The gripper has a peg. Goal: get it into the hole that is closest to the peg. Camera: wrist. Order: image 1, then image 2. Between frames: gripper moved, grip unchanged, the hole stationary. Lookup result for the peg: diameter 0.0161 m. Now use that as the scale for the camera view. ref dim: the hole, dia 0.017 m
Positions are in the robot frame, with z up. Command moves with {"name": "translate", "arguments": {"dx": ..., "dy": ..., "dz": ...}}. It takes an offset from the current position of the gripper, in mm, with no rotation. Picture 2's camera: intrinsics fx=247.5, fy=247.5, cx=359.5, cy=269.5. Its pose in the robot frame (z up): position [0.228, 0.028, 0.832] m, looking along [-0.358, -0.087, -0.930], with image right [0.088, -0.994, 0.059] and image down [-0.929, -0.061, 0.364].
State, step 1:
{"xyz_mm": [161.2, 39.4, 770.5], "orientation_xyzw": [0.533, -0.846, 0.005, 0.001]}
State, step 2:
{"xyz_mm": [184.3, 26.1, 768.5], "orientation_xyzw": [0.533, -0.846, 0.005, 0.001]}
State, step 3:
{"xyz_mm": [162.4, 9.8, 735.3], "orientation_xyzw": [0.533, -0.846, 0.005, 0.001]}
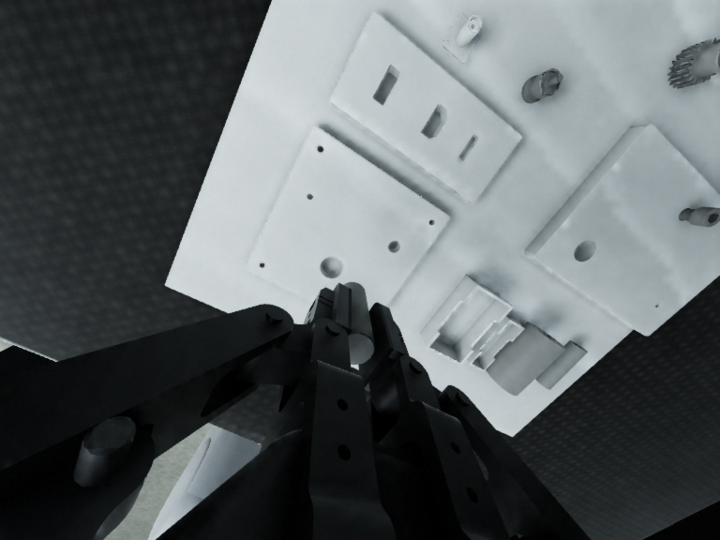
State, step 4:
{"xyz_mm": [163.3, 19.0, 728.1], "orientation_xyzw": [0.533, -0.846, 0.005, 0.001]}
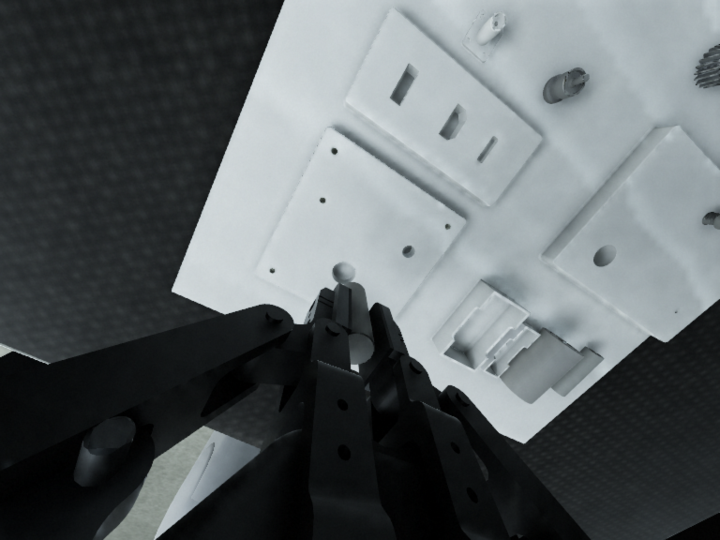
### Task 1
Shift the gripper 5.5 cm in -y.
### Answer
{"name": "translate", "arguments": {"dx": 0.0, "dy": -55.0, "dz": 0.0}}
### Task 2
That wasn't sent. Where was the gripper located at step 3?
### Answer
[162.4, 9.8, 735.3]
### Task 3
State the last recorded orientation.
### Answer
[0.533, -0.846, 0.005, 0.001]
